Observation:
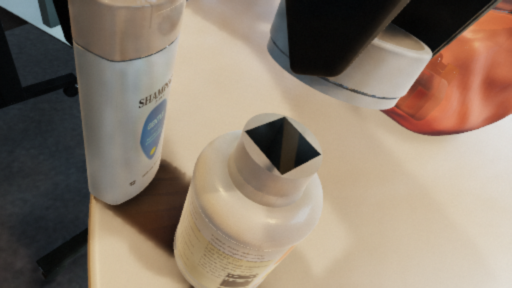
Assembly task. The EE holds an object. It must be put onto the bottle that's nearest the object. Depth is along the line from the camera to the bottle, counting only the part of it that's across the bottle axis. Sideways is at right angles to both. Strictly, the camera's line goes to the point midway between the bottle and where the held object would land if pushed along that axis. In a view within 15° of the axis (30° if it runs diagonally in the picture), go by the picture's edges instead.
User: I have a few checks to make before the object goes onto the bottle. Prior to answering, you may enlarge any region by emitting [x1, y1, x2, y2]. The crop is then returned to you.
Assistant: [190, 0, 450, 260]
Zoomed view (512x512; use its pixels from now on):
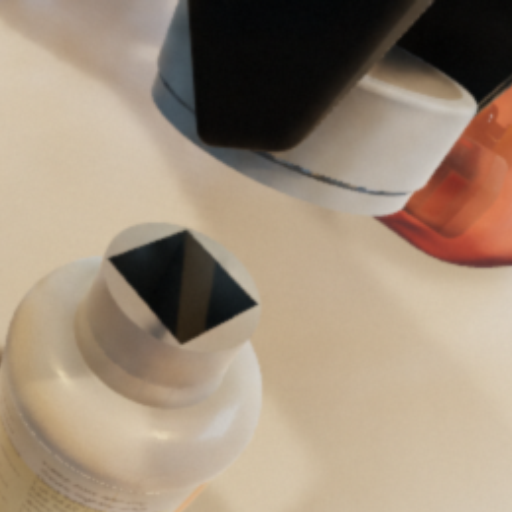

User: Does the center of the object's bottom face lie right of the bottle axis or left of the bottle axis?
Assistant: Right

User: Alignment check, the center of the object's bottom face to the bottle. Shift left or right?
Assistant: Left

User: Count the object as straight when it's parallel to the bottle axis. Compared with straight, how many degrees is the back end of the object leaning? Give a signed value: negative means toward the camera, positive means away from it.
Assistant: +10°

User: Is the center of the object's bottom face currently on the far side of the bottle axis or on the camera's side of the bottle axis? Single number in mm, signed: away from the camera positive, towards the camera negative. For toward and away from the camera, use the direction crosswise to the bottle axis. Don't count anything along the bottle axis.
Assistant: -2.5

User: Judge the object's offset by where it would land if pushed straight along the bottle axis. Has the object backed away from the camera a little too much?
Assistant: No

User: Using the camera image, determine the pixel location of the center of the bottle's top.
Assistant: (184, 281)

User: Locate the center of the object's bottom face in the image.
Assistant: (279, 136)

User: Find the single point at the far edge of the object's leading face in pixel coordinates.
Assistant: (297, 106)

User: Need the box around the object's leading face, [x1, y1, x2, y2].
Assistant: [152, 73, 406, 215]

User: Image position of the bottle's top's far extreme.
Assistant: (210, 237)

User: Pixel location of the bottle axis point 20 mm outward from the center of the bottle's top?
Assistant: (231, 201)

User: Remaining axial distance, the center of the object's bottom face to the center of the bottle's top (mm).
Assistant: 34.8 mm

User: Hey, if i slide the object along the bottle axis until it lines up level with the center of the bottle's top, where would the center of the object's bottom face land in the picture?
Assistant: (185, 293)
